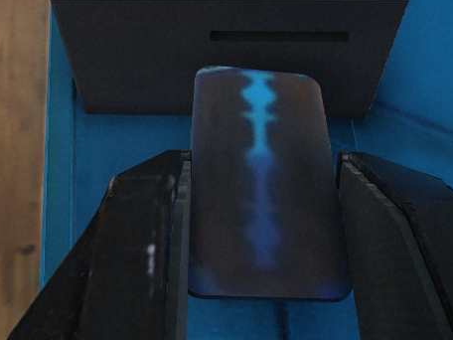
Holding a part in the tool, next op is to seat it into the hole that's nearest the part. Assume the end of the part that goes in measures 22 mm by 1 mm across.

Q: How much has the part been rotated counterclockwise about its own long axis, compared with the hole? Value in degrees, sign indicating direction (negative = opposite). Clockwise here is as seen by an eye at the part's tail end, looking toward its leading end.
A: -8

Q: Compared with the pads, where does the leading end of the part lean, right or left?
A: right

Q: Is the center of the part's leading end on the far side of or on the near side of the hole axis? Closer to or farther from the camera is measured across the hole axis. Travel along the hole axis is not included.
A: near side

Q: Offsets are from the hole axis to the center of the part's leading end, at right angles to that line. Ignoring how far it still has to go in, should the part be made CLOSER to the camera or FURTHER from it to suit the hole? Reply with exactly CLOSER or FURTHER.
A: FURTHER

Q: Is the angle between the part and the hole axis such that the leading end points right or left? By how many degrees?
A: left, 1 degree

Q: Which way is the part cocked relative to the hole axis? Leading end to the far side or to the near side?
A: far side

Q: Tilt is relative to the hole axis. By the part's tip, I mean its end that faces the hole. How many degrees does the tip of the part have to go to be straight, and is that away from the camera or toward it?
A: 13°, toward the camera

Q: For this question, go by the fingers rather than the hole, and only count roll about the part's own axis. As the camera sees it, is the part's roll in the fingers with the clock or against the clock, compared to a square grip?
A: with the clock

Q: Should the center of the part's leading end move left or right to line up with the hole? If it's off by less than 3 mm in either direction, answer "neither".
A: right

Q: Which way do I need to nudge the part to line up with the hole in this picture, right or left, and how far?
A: Right, 3.9 mm
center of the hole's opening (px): (280, 36)
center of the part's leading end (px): (257, 70)
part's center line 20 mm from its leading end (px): (261, 169)
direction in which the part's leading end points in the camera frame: [0.06, -0.70, 0.71]
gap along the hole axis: 0.0085 m
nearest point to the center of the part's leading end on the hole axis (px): (281, 78)
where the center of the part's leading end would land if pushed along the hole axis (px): (256, 28)
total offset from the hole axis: 0.0048 m
